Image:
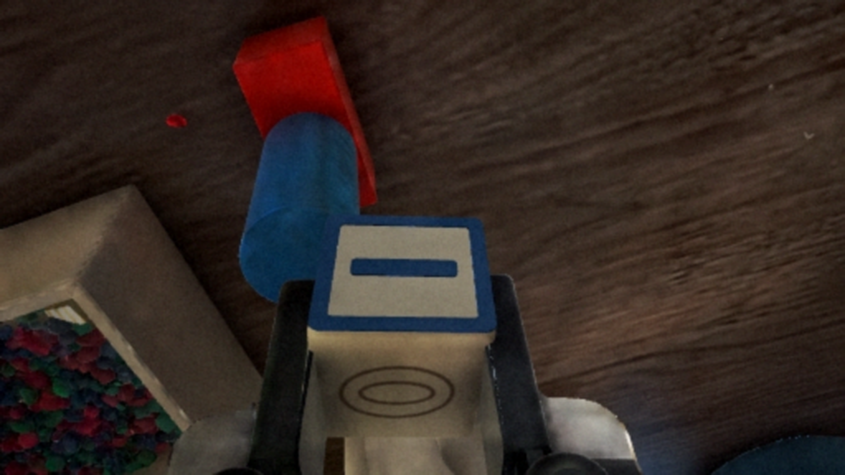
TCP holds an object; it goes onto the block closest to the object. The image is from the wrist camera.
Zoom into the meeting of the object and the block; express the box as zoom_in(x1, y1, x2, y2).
zoom_in(180, 0, 650, 470)
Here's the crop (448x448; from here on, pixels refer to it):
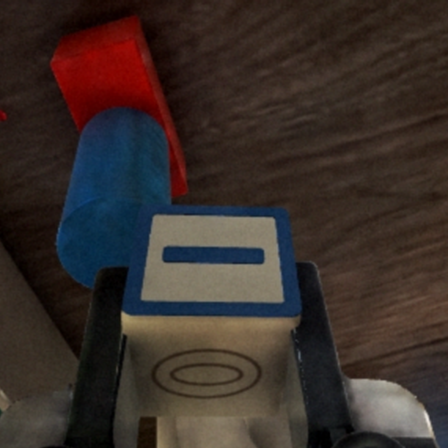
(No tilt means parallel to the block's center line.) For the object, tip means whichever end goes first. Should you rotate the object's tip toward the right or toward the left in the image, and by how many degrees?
Toward the left, 3°
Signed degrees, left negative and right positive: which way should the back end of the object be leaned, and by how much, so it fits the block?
+3°
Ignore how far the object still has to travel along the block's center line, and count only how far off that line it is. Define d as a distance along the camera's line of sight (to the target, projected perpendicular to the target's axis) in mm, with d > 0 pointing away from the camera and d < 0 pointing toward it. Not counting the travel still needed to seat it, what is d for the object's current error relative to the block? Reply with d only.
-13.1
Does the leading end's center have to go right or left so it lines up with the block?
left
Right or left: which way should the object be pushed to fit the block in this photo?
It should be pushed to the left.
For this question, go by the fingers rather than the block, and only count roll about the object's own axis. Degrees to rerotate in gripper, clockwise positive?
-5°
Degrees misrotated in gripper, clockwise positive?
+5°
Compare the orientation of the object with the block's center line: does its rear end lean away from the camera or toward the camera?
away
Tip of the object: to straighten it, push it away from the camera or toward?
Away
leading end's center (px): (209, 261)
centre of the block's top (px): (115, 249)
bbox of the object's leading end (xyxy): [139, 201, 287, 312]
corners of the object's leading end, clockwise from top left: (139, 201), (287, 207), (268, 312), (141, 308)
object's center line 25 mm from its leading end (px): (211, 354)
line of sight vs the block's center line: 35°
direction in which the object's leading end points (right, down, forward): [-0.04, -0.64, 0.77]
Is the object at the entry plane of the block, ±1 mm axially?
no
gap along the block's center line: 0.0235 m
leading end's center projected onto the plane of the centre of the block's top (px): (202, 205)
